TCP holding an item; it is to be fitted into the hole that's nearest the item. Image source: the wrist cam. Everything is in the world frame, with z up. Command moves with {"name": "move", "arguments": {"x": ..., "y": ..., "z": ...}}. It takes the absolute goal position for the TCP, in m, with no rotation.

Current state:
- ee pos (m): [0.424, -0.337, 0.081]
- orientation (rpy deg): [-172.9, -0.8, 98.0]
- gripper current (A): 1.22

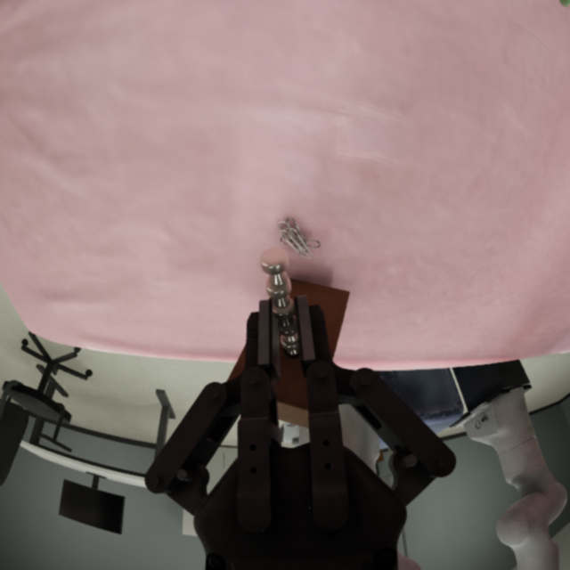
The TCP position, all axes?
[0.424, -0.337, 0.081]
